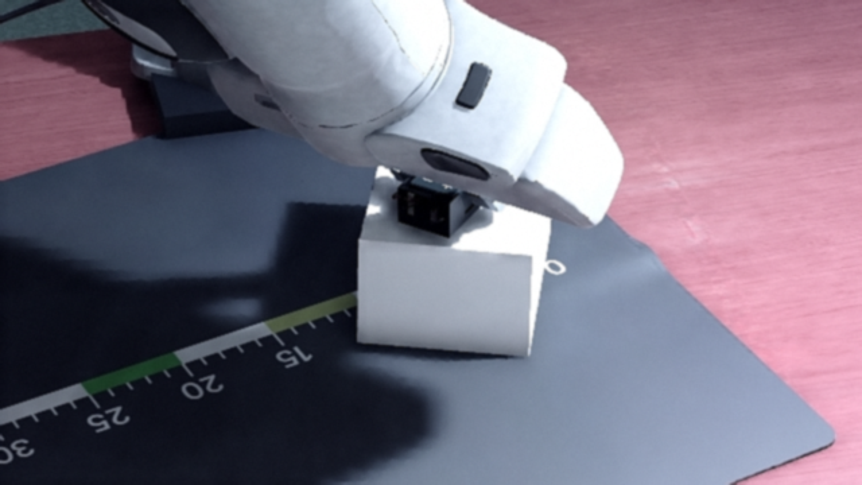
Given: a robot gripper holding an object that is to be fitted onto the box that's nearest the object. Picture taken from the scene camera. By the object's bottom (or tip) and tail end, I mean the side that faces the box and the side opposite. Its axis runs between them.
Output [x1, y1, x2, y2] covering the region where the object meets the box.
[260, 70, 630, 440]
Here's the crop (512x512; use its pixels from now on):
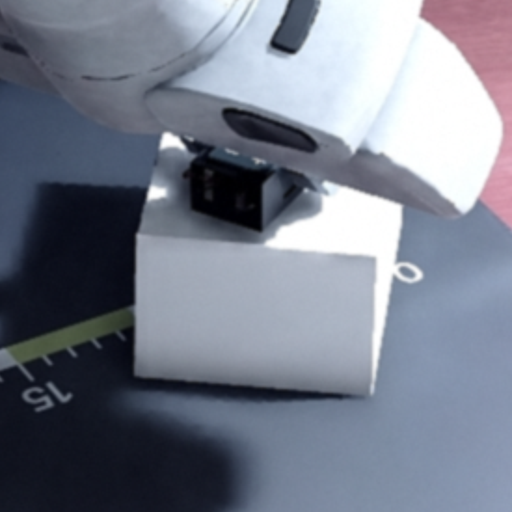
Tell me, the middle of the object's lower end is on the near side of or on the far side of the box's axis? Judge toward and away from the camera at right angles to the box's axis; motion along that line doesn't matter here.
Near side
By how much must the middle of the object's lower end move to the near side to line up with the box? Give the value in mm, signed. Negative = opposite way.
-18.4
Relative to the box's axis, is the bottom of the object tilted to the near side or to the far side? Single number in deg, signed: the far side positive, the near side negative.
-1
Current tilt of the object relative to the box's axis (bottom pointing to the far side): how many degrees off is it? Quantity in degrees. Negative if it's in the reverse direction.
-1
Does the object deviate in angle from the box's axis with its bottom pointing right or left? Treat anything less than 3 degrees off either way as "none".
none
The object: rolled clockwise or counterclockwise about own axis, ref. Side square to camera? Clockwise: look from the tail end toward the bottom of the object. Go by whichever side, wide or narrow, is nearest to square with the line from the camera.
Clockwise
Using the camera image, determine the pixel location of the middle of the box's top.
(274, 158)
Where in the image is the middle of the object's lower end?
(264, 183)
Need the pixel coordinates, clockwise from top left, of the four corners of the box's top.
(177, 67), (408, 84), (377, 254), (135, 235)
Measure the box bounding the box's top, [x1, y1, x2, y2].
[135, 67, 408, 254]
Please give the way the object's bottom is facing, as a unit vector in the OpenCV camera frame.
[0.00, 0.82, 0.57]
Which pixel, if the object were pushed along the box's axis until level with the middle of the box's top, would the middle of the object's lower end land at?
(264, 187)
